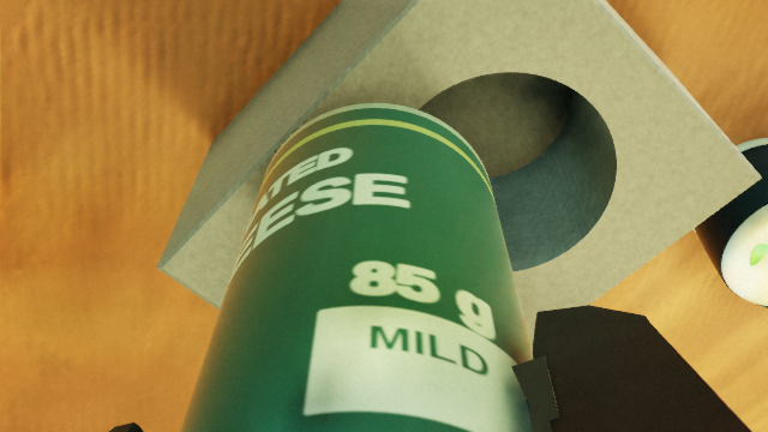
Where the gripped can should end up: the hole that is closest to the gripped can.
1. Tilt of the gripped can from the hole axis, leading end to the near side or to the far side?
far side
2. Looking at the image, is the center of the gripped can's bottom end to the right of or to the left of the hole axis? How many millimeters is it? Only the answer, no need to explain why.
left, 22.3 mm
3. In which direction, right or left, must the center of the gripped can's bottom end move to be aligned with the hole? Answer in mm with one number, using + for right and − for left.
22.3
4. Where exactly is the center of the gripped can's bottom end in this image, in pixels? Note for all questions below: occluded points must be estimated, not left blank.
x=376, y=211
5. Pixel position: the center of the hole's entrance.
x=501, y=180
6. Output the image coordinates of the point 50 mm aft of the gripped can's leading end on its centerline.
x=369, y=415
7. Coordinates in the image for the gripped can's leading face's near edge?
x=359, y=102
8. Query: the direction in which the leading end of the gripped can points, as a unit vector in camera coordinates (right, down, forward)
[0.01, -0.48, 0.88]
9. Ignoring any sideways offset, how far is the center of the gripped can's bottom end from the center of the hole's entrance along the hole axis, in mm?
6.8 mm
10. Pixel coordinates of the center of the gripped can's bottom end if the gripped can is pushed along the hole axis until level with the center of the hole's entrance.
x=377, y=191
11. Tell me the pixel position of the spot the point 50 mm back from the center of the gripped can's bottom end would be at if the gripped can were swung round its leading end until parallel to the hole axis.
x=371, y=430
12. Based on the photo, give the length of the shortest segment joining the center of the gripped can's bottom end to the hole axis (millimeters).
22.3 mm
